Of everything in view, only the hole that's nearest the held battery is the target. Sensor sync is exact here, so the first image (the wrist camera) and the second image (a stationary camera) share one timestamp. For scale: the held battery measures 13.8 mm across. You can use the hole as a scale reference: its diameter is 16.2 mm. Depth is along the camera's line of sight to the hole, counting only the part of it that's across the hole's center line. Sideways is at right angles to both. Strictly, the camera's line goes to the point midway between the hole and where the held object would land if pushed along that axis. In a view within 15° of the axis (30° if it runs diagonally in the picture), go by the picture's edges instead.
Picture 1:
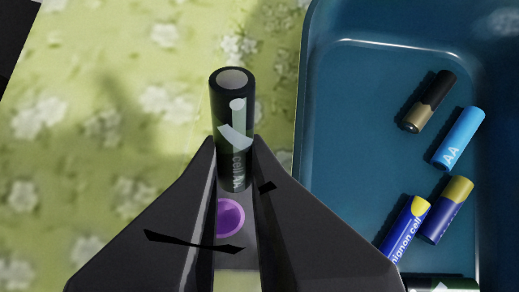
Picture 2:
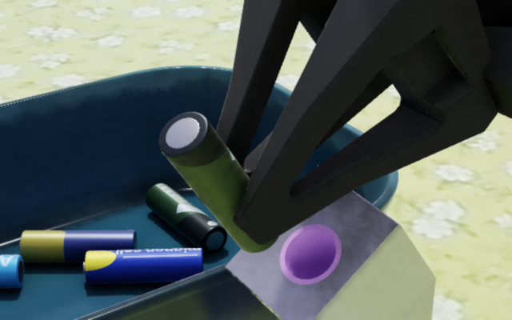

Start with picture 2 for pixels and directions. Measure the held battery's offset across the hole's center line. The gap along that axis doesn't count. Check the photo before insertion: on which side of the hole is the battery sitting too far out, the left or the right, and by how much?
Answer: The left, 6.9 mm
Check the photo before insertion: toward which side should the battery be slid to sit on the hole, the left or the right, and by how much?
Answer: The right, 6.9 mm
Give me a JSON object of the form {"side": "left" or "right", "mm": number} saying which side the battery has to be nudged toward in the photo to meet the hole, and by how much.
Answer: {"side": "right", "mm": 6.9}
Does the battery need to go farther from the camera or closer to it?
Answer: Closer to the camera, by 5.2 mm.
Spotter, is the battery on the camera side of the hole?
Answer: No
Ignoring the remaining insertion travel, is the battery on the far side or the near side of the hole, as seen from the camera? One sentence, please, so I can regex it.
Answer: It is on the far side.
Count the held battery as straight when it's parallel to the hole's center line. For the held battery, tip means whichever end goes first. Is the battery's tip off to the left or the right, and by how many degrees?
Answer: The left, 3°
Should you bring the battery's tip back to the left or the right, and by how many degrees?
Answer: The right, 3°
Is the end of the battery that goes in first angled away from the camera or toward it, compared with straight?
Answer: toward
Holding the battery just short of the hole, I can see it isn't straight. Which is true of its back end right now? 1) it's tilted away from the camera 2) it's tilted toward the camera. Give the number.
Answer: 1
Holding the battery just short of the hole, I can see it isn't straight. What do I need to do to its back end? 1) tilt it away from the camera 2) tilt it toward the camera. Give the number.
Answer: 2
